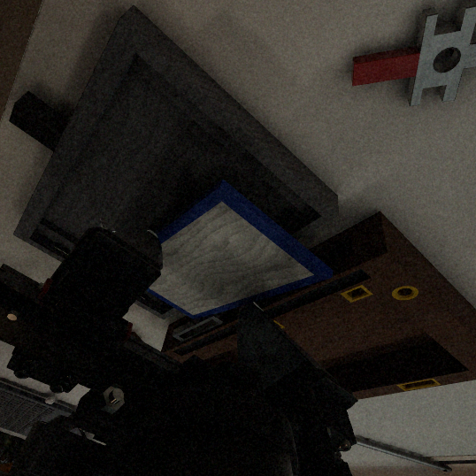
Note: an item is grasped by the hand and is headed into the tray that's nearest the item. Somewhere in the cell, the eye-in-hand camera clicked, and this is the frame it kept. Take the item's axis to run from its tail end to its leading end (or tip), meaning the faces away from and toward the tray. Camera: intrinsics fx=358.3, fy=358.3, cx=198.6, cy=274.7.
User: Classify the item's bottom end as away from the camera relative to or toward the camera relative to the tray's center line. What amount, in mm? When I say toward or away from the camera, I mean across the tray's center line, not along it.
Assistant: 4.5 mm away
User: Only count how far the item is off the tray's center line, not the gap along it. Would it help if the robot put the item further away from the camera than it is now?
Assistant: No
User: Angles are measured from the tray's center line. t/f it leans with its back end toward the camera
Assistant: false
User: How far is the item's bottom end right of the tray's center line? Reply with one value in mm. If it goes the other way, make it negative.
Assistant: 35.3
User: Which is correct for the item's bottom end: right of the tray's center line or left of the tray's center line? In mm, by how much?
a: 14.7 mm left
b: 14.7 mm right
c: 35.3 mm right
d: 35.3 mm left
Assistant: c
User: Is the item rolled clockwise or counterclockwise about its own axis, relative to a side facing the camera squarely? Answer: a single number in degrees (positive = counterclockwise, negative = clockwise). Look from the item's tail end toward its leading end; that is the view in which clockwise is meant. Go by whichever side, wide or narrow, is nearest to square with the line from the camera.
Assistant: -27
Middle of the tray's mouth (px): [153, 229]
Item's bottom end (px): [206, 266]
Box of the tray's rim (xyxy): [28, 50, 323, 315]
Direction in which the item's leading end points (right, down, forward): [0.30, -0.81, 0.50]
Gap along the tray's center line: 10.3 mm
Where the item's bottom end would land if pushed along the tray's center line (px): [209, 253]
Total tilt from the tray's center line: 9 degrees
